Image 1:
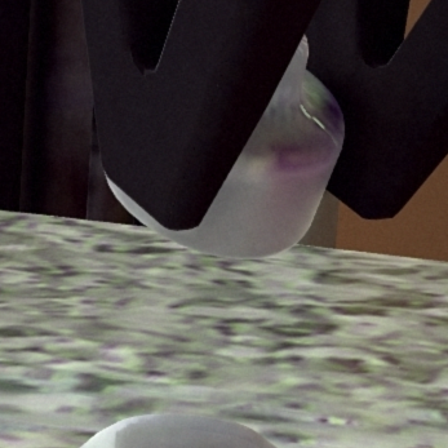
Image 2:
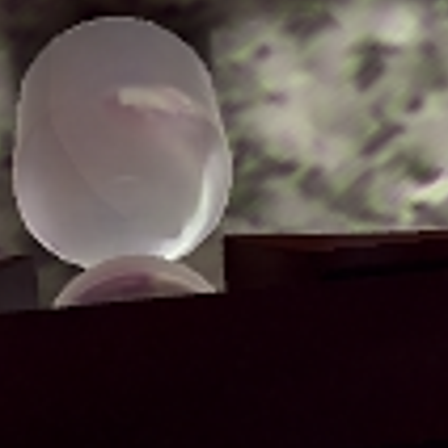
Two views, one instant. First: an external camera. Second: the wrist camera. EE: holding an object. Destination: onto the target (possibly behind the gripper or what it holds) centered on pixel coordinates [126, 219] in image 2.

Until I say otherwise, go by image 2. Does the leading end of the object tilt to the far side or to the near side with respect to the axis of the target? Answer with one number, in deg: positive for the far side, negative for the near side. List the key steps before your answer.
If it were straight, the object would be seen about 41° from end-on
It's seen about 12° from end-on
Its tail end leans 41 - 12 = 29° to the near side, so its leading end points to the far side
So: 29
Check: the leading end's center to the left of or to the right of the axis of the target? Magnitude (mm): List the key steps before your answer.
Leading end at [138, 349], target at [126, 219]
Gap along the axis ≈ 25.5 mm
Pushed straight on, it lands at [127, 218]
Its miss has a component of 0.8 px right
Scale that way ≈ 7.67 px/mm
Offset = 0.8 / 7.67 = 0.1 mm
So: 0.1 mm right
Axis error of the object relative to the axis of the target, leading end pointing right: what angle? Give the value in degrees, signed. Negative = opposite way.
0
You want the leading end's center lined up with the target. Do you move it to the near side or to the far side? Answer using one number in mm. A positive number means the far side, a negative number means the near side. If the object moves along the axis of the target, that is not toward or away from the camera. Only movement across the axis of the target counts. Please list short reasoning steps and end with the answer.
Image 2: leading end at [138, 349], target at [126, 219]
Image 1: leading end at [204, 193], target at [187, 428]
Let g be the gap along the axis, d the offset away from image 2's camera, and s the offset to the right in image 2
s ≈ 0.1 mm
In image 2 it looks 15.2 mm out along the axis: 0.6 g + 0.8 d = 15.2
In image 1 it looks 24.6 mm out along the axis: 0.97 g + 0.21 d - 0.14 s = 24.6
Solving: g = 25.4 mm, d = 0.0 mm
So: 0.0
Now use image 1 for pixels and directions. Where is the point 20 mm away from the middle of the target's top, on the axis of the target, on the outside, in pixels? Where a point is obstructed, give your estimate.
[200, 244]
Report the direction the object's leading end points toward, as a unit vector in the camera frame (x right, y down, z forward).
[-0.26, 0.74, 0.62]
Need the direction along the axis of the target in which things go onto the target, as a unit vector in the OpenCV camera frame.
[-0.04, 0.97, 0.23]
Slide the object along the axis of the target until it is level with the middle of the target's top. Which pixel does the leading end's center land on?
[187, 428]
